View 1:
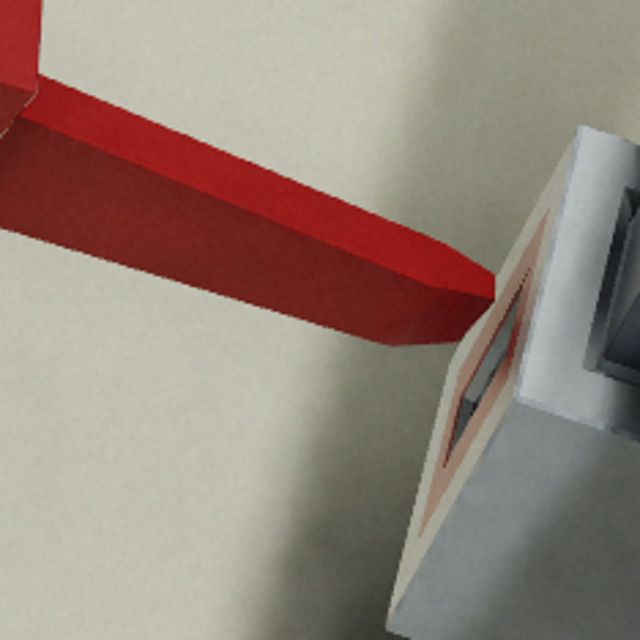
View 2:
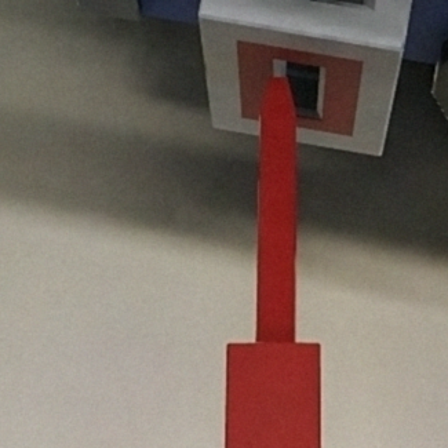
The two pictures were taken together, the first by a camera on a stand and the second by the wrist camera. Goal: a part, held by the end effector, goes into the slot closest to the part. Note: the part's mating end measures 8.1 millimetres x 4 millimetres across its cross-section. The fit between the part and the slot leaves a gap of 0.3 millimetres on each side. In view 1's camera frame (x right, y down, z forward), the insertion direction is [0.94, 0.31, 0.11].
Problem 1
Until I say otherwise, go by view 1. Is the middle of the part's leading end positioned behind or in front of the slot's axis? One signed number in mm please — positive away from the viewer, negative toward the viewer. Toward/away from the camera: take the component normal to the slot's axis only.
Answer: -1.9
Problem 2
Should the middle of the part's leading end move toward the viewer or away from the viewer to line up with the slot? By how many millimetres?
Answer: 1.9 mm away
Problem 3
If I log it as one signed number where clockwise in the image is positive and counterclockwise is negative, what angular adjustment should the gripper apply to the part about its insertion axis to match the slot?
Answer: 2.8°
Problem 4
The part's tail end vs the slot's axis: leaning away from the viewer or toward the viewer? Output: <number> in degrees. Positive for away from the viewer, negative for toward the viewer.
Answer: -14.7
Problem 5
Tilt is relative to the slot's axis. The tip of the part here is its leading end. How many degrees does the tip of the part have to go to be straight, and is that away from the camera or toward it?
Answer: 14.7°, toward the camera
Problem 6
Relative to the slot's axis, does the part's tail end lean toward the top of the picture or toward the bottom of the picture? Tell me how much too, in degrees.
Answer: 1.6 degrees down
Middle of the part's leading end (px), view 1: x=476, y=310
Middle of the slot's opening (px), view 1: x=485, y=374
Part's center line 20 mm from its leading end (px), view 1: x=194, y=224
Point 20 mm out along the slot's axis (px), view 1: x=191, y=275
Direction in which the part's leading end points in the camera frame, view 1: [0.90, 0.26, 0.35]
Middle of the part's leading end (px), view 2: x=278, y=90
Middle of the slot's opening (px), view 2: x=298, y=90
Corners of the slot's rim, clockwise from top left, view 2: x=277, y=61, x=321, y=69, x=317, y=116, x=276, y=109
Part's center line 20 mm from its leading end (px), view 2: x=277, y=249
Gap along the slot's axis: 2.0 mm
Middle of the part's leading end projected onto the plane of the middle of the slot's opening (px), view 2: x=282, y=73
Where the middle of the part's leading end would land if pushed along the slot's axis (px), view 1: x=506, y=320
